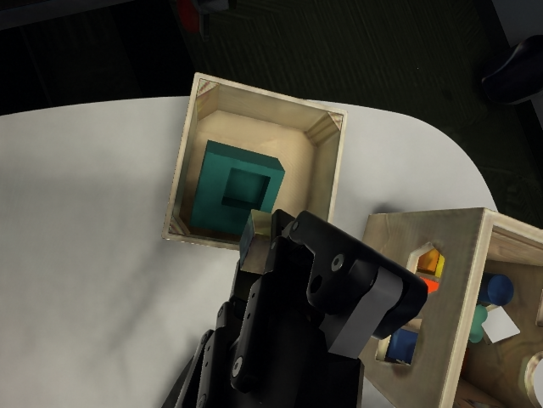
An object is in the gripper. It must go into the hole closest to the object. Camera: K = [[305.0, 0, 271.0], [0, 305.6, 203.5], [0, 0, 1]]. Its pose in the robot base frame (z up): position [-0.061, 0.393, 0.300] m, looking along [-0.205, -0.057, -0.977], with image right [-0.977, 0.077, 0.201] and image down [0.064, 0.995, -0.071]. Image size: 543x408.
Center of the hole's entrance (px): (245, 190)
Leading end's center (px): (265, 231)
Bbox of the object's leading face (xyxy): [238, 208, 292, 252]
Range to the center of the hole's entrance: 24.2 cm
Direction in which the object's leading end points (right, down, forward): [-0.13, -0.48, 0.87]
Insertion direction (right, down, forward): [-0.16, -0.44, 0.88]
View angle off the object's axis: 34°
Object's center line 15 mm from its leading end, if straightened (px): (268, 243)
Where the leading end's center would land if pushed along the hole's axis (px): (257, 202)
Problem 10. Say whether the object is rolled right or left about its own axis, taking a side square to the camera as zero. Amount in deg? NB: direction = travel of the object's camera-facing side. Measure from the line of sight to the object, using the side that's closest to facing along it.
Right, 29°
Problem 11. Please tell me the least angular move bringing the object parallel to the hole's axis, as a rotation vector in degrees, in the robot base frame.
[2, -2, 1]
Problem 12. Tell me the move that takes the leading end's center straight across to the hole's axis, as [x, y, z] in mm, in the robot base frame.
[9.5, -9.2, 4.7]
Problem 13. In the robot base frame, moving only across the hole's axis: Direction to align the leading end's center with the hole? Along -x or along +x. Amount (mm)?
+x, 9 mm
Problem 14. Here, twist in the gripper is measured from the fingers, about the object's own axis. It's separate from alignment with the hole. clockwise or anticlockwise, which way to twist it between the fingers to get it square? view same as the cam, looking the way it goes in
clockwise
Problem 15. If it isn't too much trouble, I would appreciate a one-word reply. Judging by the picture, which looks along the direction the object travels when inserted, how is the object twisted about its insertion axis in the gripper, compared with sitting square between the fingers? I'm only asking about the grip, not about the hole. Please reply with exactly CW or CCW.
CCW
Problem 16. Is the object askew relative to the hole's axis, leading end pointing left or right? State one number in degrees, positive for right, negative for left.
2
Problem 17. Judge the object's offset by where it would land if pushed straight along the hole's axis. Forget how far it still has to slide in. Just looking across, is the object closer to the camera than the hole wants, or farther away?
farther away
